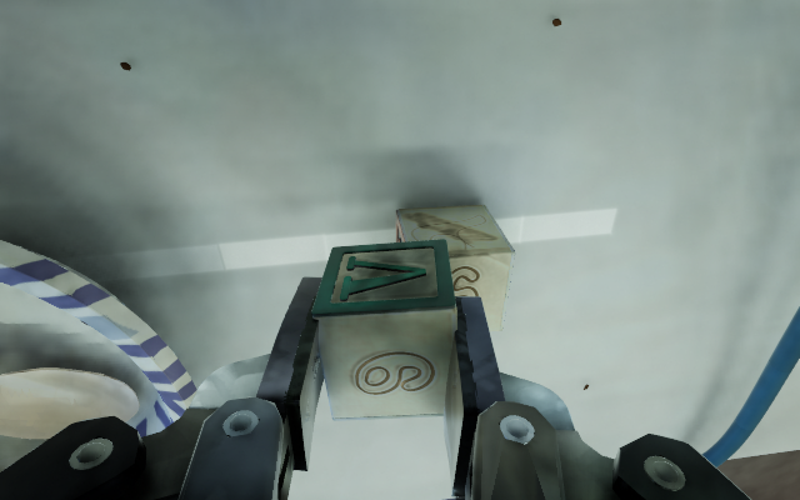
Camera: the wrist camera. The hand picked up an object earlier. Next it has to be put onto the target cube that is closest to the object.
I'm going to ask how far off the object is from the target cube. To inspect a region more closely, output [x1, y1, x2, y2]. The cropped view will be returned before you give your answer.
[120, 60, 560, 500]
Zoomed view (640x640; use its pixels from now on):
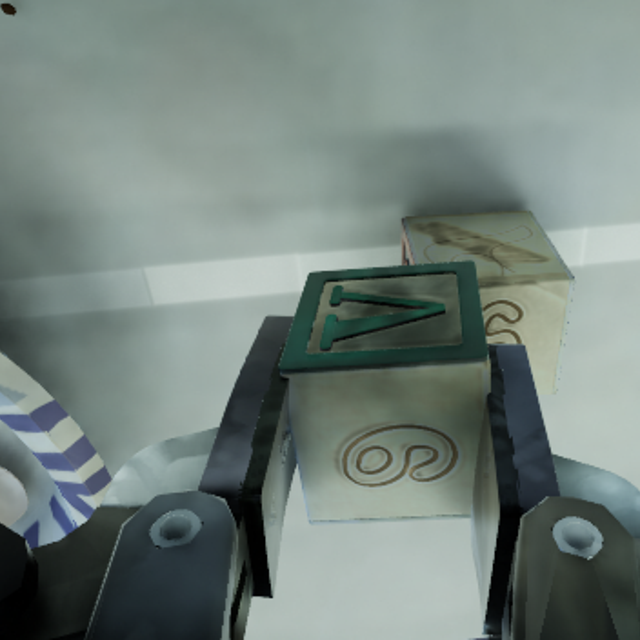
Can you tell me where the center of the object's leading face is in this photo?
(397, 338)
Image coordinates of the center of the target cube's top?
(493, 345)
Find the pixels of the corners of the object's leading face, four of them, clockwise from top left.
(307, 268), (474, 259), (479, 401), (329, 407)
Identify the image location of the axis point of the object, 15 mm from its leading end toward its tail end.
(393, 387)
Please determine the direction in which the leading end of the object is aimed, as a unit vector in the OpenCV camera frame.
[0.03, -0.46, 0.89]
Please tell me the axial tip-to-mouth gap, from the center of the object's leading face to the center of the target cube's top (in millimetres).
5
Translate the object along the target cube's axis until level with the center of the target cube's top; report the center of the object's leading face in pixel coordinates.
(394, 322)
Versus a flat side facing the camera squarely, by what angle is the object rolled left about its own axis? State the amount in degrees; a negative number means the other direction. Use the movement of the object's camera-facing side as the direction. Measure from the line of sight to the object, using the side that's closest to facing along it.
9
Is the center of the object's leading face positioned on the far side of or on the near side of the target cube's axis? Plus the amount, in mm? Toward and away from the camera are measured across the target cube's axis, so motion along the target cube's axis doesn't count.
12 mm to the near side
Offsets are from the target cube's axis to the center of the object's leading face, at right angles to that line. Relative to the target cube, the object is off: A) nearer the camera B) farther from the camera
A
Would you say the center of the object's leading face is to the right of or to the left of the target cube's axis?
left
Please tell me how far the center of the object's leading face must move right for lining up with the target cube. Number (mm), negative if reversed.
17
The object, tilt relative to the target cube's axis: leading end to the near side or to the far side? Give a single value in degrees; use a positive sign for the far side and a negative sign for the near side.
8
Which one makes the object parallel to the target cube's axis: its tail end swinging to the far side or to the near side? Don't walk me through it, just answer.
far side
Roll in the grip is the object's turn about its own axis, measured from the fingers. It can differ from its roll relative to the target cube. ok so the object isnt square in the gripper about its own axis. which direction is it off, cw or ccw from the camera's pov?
ccw
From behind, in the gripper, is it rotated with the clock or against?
against
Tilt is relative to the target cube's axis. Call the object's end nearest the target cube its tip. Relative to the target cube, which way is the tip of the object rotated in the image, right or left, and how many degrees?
Right, 7 degrees
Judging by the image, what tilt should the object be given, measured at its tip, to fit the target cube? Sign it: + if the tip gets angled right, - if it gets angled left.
-7°
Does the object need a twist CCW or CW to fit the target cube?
It needs a 4° twist CW.
